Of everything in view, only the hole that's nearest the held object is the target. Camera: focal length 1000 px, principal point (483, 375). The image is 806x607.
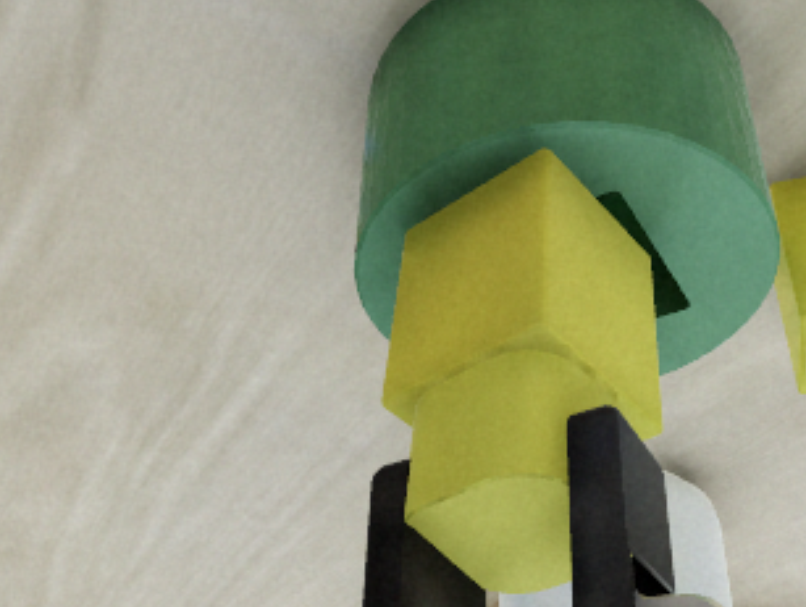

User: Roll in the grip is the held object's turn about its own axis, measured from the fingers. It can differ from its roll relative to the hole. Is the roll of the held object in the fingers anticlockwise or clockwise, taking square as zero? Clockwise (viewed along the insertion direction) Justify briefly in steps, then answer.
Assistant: Across its leading end, its midline runs from (461, 283) to (602, 204)
Square in the fingers, that would run from (451, 273) to (611, 216)
So it's rolled about 11° anticlockwise
Answer: Anticlockwise
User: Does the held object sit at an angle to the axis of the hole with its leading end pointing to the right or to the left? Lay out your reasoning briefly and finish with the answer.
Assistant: Leading end at (528, 245)
50 mm back along its center line: (520, 487)
If it were straight, that would be at (539, 504)
The difference has a component of 17.5 px to the left
At about 6.9 px/mm, that's 17.5 / 6.9 = 2.5 mm
Its back end leans asin(2.5 / 50) = 3° that way, so its leading end points to the right
Answer: Right
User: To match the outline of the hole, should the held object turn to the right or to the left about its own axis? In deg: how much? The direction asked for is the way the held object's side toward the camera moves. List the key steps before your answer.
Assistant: Across its leading end, its midline runs from (461, 283) to (602, 204)
Matched to the hole, that would run from (451, 273) to (611, 215)
So it's rolled about 11° to the left
Answer: Right, 11°
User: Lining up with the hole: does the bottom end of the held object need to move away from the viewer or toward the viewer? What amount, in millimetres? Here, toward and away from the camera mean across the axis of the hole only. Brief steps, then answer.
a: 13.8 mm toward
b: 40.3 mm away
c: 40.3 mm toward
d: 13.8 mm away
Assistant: Leading end at (528, 245), hole at (565, 284)
Gap along the axis ≈ 2.0 mm
Pushed straight in, it lands at (528, 236)
Its miss has a component of 49.5 px toward the viewer
Scale that way ≈ 3.58 px/mm
Offset = 49.5 / 3.58 = 13.8 mm
Answer: d
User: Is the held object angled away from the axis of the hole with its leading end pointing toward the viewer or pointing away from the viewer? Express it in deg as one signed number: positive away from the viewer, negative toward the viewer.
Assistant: 6
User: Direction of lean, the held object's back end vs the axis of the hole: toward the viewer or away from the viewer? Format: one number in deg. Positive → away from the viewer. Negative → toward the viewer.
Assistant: -6
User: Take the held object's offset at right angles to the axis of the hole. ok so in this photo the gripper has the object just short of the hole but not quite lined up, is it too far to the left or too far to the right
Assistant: too far to the left
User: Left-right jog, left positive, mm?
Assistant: -6.2 mm
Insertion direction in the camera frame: [-0.01, -0.83, 0.55]
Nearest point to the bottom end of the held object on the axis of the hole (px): (565, 292)
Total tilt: 6°
